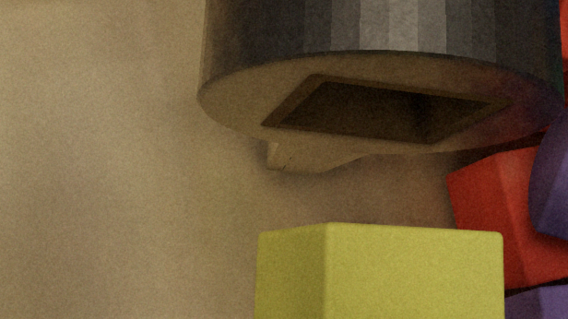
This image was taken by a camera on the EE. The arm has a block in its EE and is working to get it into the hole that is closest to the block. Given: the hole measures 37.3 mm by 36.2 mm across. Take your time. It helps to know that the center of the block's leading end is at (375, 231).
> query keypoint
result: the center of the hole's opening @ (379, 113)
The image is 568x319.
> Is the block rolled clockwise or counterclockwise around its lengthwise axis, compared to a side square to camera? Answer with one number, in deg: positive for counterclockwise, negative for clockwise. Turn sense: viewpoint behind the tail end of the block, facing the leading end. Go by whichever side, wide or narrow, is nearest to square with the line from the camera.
-28

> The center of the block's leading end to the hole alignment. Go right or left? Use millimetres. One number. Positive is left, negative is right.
0

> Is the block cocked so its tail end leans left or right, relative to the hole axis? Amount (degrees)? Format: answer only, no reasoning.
0 degrees

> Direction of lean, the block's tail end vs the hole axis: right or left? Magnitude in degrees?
0 degrees

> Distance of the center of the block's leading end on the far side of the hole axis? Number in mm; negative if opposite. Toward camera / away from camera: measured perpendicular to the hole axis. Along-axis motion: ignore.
-15

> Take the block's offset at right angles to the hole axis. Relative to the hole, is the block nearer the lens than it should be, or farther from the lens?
Nearer

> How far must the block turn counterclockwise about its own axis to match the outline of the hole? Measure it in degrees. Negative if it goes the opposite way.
7

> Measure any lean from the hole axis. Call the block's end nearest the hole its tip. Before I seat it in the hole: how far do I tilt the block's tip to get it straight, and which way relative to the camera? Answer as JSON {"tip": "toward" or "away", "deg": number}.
{"tip": "away", "deg": 4}

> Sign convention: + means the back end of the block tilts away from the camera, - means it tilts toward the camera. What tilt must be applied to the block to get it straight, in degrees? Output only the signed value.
-4

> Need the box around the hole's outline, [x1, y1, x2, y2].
[278, 80, 492, 140]

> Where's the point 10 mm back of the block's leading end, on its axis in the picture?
(374, 284)

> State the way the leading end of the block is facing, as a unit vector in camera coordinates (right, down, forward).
[0.02, -0.96, 0.27]

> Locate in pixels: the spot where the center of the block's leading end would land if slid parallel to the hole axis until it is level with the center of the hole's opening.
(378, 93)

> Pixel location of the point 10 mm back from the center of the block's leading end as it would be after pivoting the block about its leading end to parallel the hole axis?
(374, 284)

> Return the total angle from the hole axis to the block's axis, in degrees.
4
